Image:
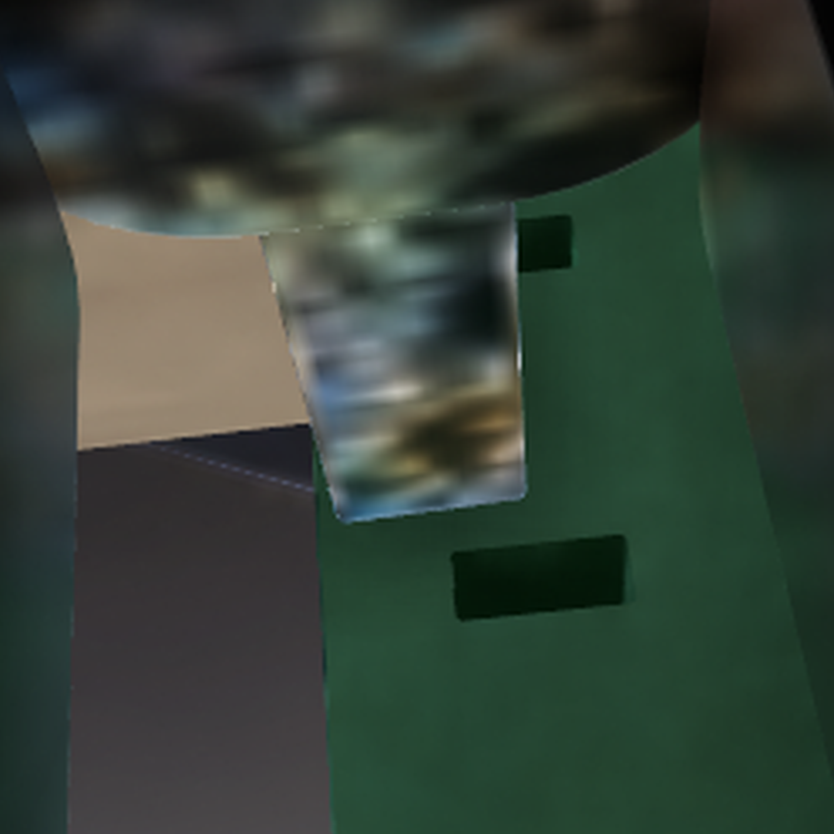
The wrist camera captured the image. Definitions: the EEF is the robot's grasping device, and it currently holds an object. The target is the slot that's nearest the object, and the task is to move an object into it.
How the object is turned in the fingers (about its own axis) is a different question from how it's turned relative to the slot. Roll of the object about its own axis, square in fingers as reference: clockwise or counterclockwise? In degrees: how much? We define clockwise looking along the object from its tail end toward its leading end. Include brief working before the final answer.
Across its leading end, its midline runs from x=333, y=491 to x=522, y=466
Square in the fingers, that would run from x=333, y=489 to x=522, y=467
So it's rolled about 1° counterclockwise
So: 1° counterclockwise

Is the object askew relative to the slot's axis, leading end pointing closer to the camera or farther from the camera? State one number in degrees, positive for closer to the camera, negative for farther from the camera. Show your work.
Leading end at x=428, y=478
30 mm back along its center line: x=384, y=161
If it were straight, that would be at x=371, y=25
The difference has a component of 126.1 px closer to the camera
At about 22.59 px/mm, that's 126.1 / 22.59 = 5.6 mm
Its tail end leans asin(5.6 / 30) = 11° that way, so its leading end points farther from the camera
So: -11

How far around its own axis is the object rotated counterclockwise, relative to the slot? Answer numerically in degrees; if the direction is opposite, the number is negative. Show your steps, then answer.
Across its leading end, its midline runs from x=333, y=491 to x=522, y=466
Matched to the slot, that would run from x=333, y=488 to x=522, y=468
So it's rolled about 2° counterclockwise
So: 2

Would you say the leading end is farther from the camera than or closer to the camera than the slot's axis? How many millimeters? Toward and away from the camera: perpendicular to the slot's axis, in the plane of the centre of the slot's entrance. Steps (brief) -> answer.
Leading end at x=428, y=478, slot at x=542, y=577
Gap along the axis ≈ 17.3 mm
Pushed straight in, it lands at x=449, y=654
Its miss has a component of 69.6 px closer to the camera
Scale that way ≈ 18.28 px/mm
Offset = 69.6 / 18.28 = 3.8 mm
So: 3.8 mm closer
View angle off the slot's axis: 28°
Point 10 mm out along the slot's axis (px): x=536, y=477
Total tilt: 11°
